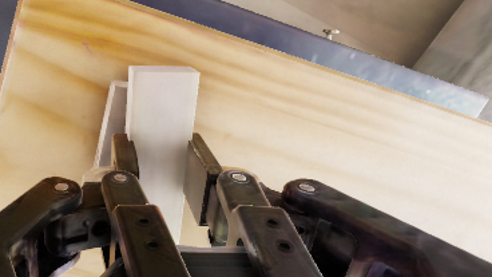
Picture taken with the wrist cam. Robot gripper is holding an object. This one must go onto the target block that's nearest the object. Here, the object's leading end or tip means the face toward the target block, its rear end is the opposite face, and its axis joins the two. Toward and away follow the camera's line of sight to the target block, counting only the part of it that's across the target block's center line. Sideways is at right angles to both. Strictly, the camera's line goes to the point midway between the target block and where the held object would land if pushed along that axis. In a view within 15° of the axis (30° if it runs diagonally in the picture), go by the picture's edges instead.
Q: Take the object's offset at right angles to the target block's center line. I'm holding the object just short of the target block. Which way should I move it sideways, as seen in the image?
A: Left.
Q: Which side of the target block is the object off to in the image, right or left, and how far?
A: Right, 14.4 mm
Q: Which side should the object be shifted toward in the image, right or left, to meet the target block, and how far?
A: Left, 14.4 mm
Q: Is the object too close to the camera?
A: Yes.
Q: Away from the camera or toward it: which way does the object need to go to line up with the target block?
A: away
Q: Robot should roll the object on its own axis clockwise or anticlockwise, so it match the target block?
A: clockwise
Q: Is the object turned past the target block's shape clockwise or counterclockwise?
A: counterclockwise
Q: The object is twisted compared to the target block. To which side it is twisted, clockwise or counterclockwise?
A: Counterclockwise
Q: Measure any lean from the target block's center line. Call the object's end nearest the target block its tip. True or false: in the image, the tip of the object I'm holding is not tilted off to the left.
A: True
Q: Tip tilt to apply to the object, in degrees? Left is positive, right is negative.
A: +2°
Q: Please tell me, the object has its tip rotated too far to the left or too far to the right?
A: Too far to the right.
